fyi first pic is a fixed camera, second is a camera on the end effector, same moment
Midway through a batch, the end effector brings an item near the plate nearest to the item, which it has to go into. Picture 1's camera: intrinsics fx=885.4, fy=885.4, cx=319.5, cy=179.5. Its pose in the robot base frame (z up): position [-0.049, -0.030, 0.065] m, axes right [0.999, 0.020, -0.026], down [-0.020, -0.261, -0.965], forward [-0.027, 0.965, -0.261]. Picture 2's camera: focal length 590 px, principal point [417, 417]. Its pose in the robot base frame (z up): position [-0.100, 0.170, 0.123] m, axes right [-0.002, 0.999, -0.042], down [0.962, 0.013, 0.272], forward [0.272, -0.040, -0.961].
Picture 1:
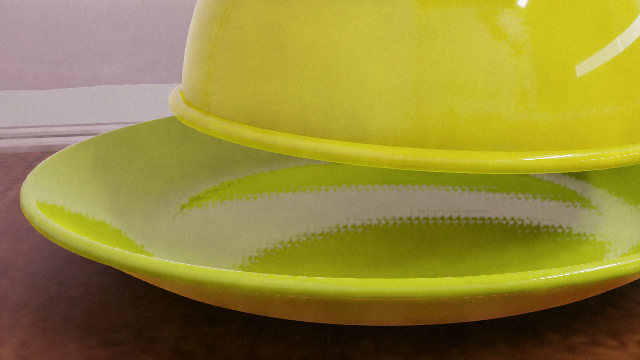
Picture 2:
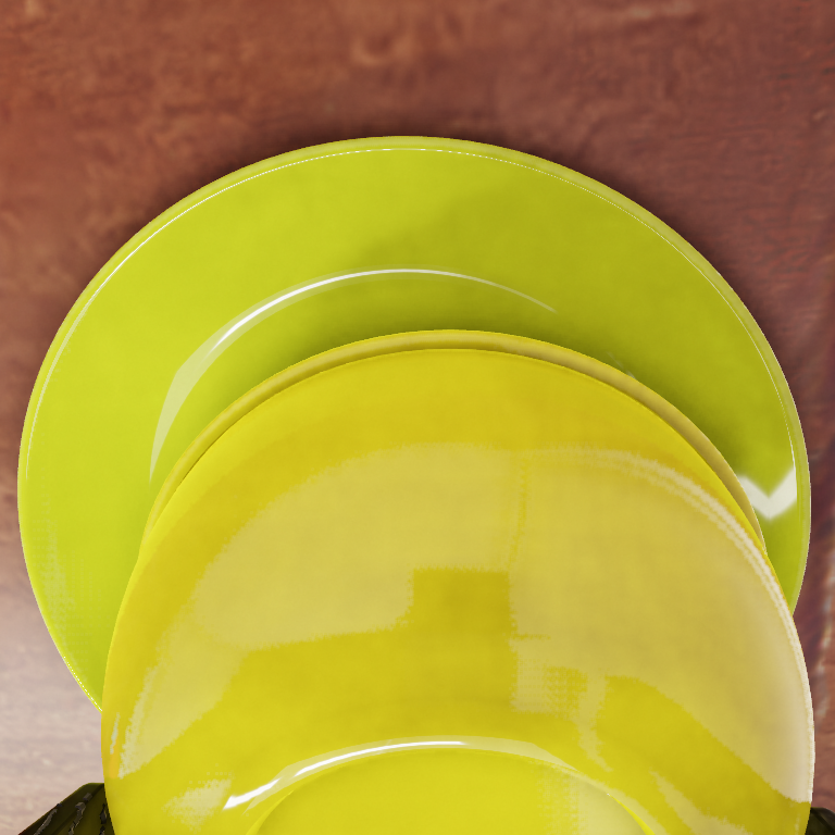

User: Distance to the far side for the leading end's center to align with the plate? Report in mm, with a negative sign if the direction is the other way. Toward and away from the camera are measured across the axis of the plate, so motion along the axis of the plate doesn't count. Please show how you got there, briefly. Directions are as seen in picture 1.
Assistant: Picture 1: leading end at [422, 112], plate at [382, 154]
Picture 2: leading end at [446, 632], plate at [403, 564]
Let g be the gap along the axis, d the offset away from picture 1's camera, and s the offset to the right in picture 1
s ≈ 9.0 mm
In picture 1 it looks 9.6 mm out along the axis: 0.97 g + 0.23 d - 0.01 s = 9.6
In picture 2 it looks 9.7 mm across the axis (right is positive): 1.0 d + 0.05 s = 9.7
Solving: g = 7.8 mm, d = 9.2 mm
=> -9.2
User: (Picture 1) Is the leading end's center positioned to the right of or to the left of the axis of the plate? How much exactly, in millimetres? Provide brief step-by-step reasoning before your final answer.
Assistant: Leading end at [422, 112], plate at [382, 154]
Gap along the axis ≈ 7.7 mm
Pushed straight in, it lands at [422, 144]
Its miss has a component of 39.4 px right
Scale that way ≈ 4.38 px/mm
Offset = 39.4 / 4.38 = 9.0 mm
=> 9.0 mm right
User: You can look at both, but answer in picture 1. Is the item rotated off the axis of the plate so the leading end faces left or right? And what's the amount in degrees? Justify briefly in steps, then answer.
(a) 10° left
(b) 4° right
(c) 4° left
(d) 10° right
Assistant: Leading end at [422, 112]
20 mm back along its center line: [428, 25]
If it were straight, that would be at [422, 25]
The difference has a component of 5.8 px right
At about 4.46 px/mm, that's 5.8 / 4.46 = 1.3 mm
Its tail end leans asin(1.3 / 20) = 4° that way, so its leading end points left
=> c
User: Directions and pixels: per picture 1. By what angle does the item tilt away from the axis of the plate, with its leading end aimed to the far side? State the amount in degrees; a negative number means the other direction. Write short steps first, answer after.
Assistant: If it were straight, the item would be seen about 79° from end-on
It's seen about 80° from end-on
Its tail end leans 80 - 79 = 1° to the far side, so its leading end points to the near side
=> -1
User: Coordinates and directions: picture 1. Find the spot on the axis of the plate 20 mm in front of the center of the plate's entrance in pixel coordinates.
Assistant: [382, 65]
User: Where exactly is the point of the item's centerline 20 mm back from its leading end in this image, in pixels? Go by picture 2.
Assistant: [448, 718]
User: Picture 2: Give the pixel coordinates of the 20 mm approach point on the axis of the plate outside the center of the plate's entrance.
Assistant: [395, 626]
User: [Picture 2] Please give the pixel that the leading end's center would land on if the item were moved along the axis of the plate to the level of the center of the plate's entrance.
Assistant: [446, 608]
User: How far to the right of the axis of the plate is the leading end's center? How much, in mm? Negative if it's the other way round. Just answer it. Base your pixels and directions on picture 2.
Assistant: 9.0
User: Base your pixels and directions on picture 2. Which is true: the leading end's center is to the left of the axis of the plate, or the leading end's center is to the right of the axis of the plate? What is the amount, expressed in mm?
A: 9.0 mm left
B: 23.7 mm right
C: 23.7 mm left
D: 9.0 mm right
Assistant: D
